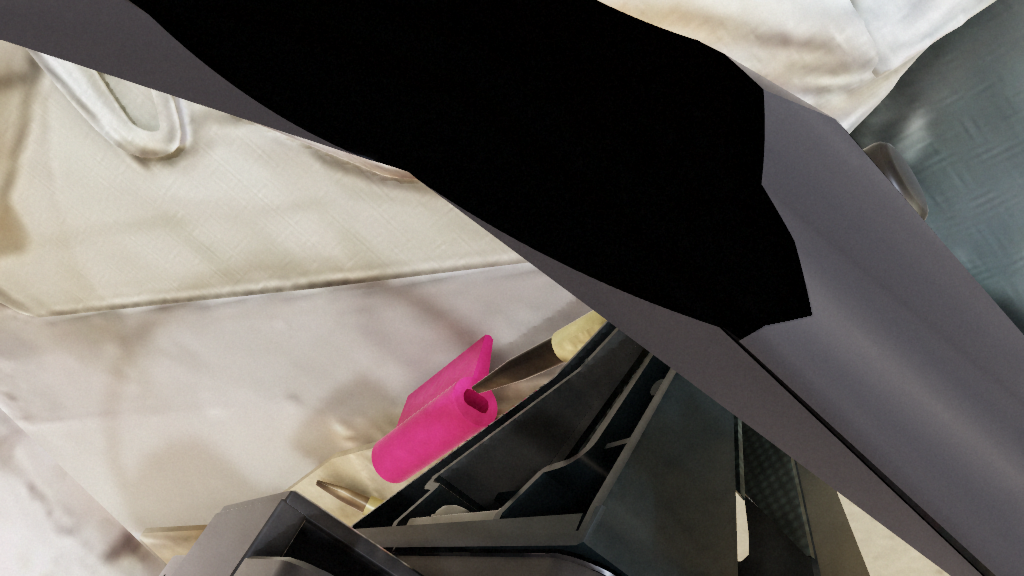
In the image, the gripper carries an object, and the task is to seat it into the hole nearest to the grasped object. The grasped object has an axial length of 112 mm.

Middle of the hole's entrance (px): (476, 401)
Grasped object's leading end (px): (475, 389)
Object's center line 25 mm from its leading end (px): (542, 356)
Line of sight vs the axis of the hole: 45 degrees
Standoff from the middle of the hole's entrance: 6.3 mm
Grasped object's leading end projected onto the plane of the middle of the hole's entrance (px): (462, 399)
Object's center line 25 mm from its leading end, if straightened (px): (536, 346)
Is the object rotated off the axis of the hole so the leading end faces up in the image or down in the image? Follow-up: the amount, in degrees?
7 degrees up
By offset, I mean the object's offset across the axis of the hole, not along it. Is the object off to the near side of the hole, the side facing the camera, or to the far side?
near
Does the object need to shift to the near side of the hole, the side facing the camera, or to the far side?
far
